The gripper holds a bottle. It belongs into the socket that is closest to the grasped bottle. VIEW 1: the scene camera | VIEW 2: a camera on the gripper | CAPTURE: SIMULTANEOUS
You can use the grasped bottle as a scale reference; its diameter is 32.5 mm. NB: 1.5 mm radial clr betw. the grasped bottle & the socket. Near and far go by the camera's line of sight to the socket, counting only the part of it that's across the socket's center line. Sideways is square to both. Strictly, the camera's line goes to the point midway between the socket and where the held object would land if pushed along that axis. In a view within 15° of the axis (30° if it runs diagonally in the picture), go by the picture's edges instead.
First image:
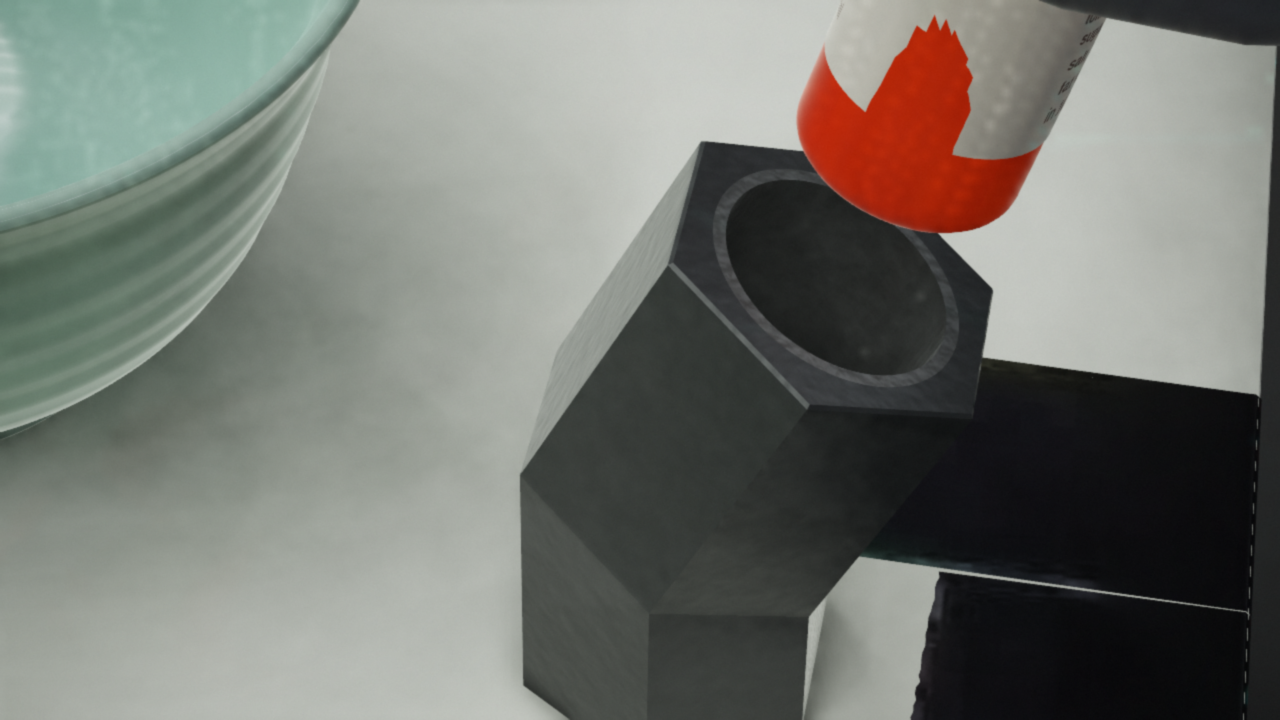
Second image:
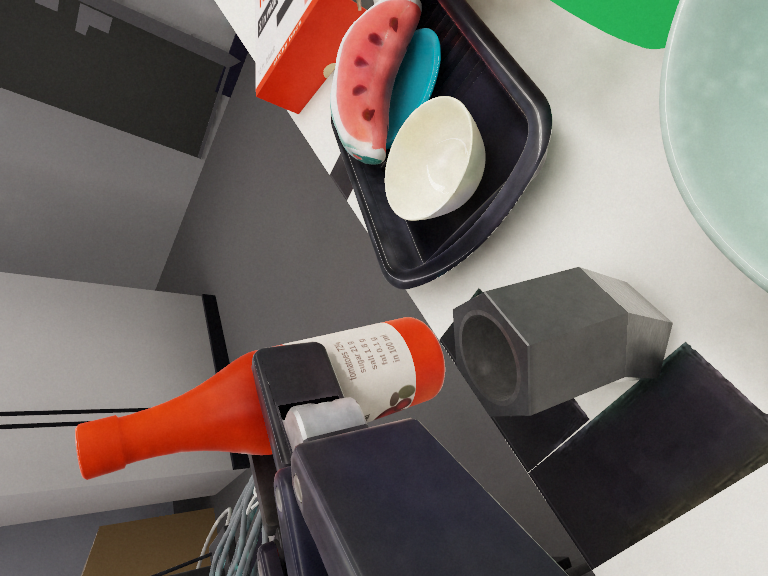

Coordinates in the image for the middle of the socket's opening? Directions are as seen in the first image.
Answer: (837, 275)
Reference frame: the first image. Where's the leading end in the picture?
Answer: (899, 166)
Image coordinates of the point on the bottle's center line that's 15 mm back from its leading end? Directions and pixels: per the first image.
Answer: (938, 80)
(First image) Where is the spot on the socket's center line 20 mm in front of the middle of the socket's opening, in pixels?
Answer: (906, 184)
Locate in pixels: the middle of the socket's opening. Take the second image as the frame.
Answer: (487, 357)
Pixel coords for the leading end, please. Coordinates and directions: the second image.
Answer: (422, 356)
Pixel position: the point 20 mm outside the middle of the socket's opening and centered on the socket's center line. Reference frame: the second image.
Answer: (444, 371)
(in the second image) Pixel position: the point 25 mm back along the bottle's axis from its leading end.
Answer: (365, 372)
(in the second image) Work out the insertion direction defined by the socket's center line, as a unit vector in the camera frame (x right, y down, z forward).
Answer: [0.91, -0.21, 0.37]
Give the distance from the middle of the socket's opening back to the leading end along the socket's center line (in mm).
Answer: 27.2
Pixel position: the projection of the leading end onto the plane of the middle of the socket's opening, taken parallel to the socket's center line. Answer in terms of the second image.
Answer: (480, 338)
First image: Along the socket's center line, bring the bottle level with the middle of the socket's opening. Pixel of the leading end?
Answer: (804, 293)
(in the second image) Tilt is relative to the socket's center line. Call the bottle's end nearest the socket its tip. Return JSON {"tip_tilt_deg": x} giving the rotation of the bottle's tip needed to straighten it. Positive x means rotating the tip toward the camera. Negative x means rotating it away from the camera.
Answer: {"tip_tilt_deg": 10}
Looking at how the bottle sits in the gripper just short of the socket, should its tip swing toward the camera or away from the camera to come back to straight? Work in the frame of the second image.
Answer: Its tip should swing 10° toward the camera.
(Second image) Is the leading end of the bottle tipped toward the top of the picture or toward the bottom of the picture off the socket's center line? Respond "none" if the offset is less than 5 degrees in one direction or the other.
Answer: none
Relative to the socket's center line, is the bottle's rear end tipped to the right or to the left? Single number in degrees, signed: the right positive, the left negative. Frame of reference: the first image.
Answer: -10
